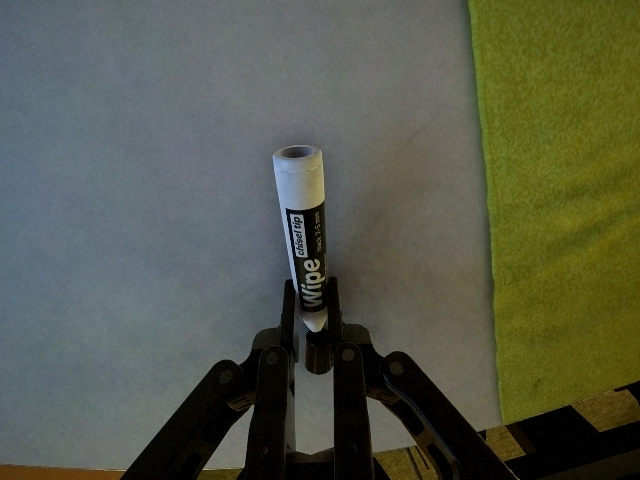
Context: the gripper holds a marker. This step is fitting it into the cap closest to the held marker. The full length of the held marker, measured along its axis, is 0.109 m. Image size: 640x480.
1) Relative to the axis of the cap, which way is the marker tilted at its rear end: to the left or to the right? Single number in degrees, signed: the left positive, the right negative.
3

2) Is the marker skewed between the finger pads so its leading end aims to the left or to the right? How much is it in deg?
0 degrees

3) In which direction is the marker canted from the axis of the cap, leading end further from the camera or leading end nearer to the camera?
Further

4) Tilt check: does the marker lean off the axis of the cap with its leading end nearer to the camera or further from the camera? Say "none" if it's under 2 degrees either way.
Further
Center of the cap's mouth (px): (318, 336)
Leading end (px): (315, 326)
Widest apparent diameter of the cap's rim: 23 px
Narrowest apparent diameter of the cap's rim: 17 px
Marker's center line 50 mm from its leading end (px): (309, 268)
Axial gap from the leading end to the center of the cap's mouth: 7.6 mm
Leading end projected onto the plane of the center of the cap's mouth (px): (315, 336)
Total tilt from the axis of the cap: 15 degrees
